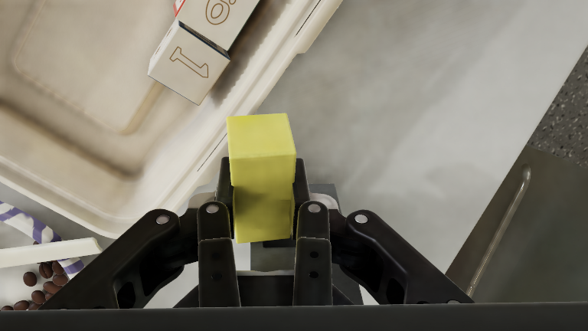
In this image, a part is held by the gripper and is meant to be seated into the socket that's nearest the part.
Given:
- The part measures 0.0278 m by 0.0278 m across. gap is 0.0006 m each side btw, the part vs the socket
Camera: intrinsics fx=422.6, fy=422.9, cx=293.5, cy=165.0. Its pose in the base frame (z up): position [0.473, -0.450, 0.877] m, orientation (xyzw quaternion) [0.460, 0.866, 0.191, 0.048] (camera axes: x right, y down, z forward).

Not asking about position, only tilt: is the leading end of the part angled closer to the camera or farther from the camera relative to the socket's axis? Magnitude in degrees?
7 degrees farther
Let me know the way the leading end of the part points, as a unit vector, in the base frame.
[0.76, 0.52, -0.39]
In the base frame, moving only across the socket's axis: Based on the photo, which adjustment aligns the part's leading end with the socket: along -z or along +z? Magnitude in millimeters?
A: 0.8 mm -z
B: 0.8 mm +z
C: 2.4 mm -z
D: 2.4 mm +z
D
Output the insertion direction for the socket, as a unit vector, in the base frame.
[0.80, 0.53, -0.27]
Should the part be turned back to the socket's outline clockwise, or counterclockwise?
clockwise
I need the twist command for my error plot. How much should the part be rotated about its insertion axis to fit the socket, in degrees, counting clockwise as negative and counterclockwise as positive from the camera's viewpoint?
-5°
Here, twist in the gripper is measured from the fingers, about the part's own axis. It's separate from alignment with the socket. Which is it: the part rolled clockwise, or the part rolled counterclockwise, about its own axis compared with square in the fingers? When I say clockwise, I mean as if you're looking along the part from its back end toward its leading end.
Counterclockwise
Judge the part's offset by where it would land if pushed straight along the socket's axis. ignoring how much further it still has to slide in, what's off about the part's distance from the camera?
it's too far
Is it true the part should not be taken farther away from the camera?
Yes
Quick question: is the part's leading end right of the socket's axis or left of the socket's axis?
Left
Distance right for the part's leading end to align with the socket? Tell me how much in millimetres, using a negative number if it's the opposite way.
15.5
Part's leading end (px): (260, 220)
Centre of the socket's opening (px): (289, 226)
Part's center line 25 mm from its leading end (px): (260, 188)
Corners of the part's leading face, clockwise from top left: (232, 202), (282, 198), (290, 239), (236, 244)
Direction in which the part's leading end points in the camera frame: [-0.05, 0.71, 0.70]
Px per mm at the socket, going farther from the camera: 1.4
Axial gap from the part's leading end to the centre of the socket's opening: 2.5 mm
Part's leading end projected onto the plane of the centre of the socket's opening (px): (260, 223)
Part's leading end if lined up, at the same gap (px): (289, 223)
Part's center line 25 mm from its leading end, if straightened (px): (261, 184)
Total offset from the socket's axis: 15.6 mm
